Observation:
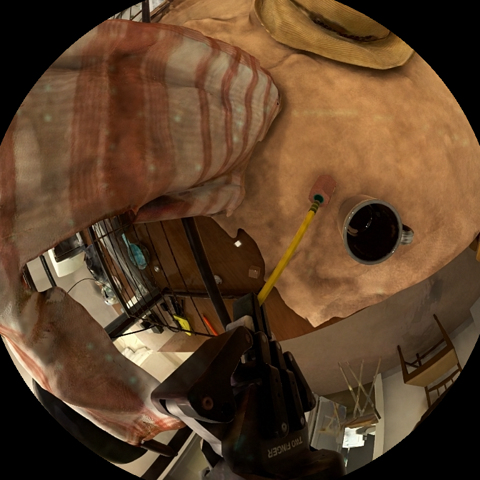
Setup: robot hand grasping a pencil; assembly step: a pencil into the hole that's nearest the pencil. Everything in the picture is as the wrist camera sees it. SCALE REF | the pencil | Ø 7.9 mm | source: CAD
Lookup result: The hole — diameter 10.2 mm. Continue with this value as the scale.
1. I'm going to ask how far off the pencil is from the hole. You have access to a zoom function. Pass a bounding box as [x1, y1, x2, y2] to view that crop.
[270, 150, 370, 250]
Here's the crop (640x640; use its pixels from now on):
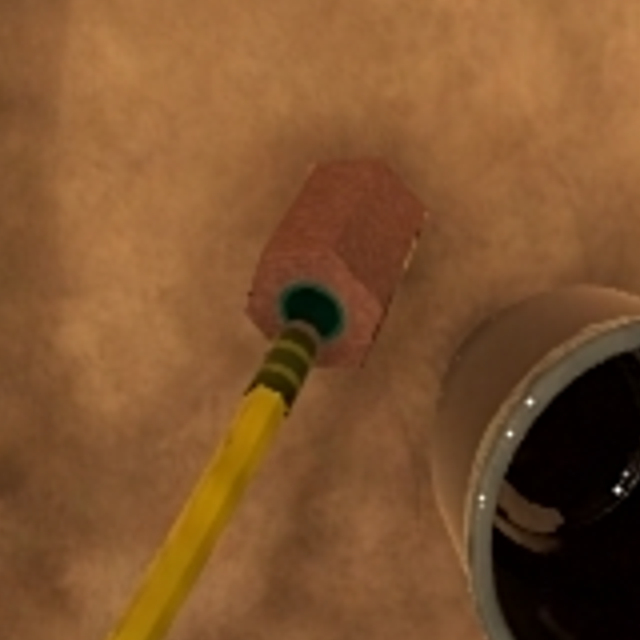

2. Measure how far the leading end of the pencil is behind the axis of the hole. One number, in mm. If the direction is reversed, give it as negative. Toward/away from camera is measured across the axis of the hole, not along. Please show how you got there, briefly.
Leading end at (304, 331), hole at (311, 312)
Gap along the axis ≈ 9.8 mm
Pushed straight in, it lands at (320, 301)
Its miss has a component of 14.1 px toward the viewer
Scale that way ≈ 4.37 px/mm
Offset = 14.1 / 4.37 = 3.2 mm
Final answer: -3.2

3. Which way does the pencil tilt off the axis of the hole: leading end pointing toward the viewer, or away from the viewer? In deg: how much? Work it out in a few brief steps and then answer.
If it were straight, the pencil would be seen about 39° from end-on
It's seen about 47° from end-on
Its back end leans 47 - 39 = 8° away from the viewer, so its leading end points toward the viewer
Final answer: toward, 8°

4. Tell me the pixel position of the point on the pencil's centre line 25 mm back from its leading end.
(250, 433)

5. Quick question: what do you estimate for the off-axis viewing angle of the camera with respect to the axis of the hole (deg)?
38°

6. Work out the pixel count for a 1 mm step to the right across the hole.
5.6

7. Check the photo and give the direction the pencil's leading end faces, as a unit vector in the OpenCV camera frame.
[0.57, -0.76, 0.32]

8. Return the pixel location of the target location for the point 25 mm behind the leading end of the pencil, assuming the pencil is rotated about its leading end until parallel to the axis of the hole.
(256, 419)
